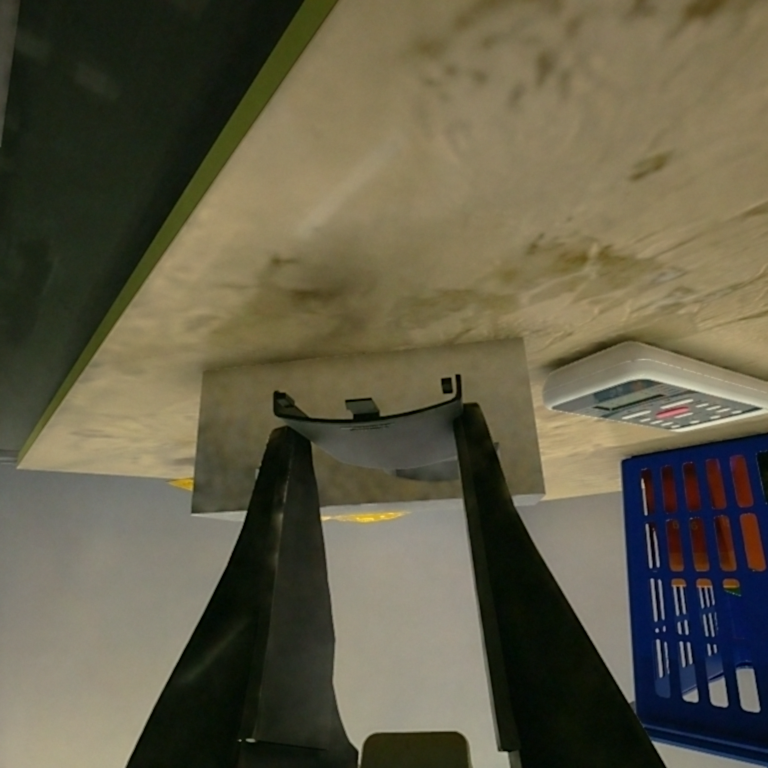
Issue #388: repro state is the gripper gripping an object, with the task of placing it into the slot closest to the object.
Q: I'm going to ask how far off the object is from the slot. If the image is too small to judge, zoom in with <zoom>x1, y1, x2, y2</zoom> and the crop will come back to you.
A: <zoom>270, 280, 540, 550</zoom>
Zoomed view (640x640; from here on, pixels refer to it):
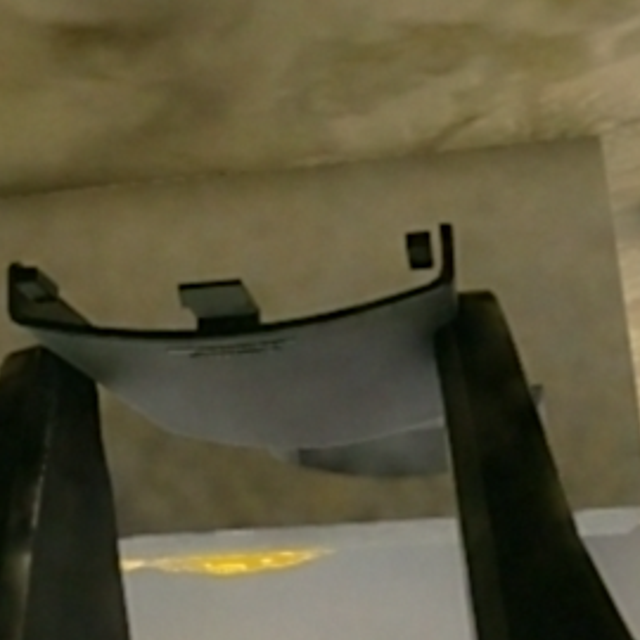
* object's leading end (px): (313, 416)
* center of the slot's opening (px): (404, 435)
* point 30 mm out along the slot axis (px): (386, 395)
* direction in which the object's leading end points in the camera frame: [0.16, 0.32, 0.93]
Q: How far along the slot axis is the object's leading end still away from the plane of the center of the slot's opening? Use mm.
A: Hard to tell when looking along the axis: about 20 to 40 mm. A side view would help.
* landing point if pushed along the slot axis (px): (343, 453)
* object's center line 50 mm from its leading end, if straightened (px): (228, 312)
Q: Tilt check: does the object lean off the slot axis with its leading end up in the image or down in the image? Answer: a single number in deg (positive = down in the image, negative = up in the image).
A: 0
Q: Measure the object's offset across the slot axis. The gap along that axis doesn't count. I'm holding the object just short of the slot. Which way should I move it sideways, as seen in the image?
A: Right.
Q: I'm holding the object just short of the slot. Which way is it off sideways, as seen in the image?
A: Left.
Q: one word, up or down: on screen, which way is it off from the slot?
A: down
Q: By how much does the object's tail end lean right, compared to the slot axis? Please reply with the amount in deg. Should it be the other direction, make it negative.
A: 1
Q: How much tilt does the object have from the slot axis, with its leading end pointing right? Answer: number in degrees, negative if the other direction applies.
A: -1
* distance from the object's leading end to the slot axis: 10 mm
